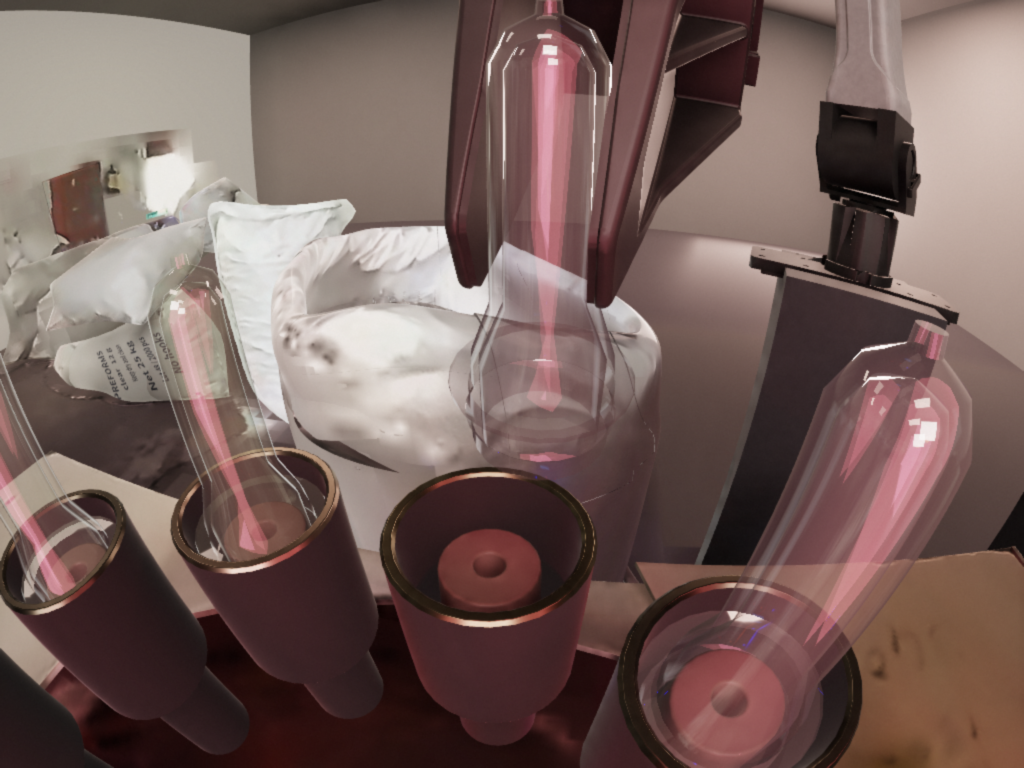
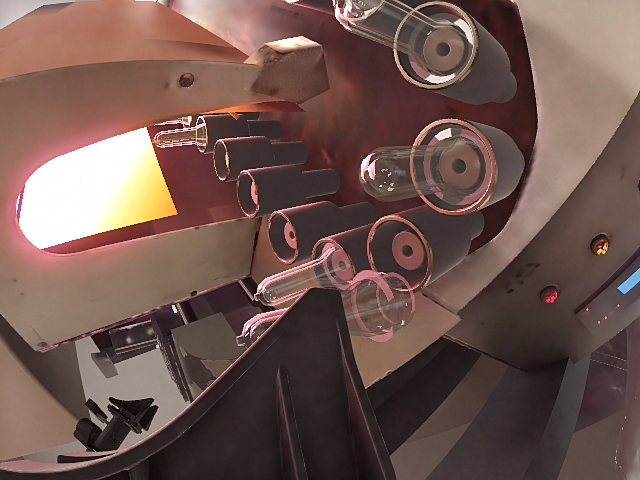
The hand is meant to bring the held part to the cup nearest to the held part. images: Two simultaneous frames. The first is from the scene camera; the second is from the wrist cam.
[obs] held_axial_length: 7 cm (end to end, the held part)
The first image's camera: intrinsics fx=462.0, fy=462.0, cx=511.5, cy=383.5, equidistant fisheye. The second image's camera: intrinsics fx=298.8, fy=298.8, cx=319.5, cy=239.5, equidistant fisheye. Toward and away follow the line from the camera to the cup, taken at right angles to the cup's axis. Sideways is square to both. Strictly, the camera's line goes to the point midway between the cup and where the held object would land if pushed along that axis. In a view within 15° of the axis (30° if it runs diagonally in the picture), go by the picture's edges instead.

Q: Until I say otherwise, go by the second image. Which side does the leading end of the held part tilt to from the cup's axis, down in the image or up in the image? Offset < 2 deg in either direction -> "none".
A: down
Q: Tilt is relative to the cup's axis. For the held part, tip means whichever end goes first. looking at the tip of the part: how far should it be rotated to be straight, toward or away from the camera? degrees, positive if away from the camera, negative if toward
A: +4°
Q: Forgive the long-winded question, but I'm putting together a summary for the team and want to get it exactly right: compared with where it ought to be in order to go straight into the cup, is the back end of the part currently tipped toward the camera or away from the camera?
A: Away
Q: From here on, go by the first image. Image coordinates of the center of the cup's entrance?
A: [487, 532]
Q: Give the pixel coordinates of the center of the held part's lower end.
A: [539, 428]
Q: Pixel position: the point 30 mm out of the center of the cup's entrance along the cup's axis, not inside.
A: [482, 383]
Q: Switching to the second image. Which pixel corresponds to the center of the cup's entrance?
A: [396, 256]
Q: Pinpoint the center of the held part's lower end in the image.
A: [394, 300]
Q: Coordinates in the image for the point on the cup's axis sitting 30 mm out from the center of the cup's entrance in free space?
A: [352, 276]
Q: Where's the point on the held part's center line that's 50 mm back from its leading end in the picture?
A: [291, 329]
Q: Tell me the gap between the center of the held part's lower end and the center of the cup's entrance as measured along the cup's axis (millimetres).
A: 12.7 mm
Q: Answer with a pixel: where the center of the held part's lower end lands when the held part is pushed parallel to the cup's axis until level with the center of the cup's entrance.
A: [410, 290]
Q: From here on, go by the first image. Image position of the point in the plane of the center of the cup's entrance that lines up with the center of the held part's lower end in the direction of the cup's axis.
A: [537, 480]
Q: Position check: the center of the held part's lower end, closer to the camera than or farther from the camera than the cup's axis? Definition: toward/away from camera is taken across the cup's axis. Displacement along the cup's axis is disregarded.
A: farther
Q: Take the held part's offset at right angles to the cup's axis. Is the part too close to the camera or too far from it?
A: Too far
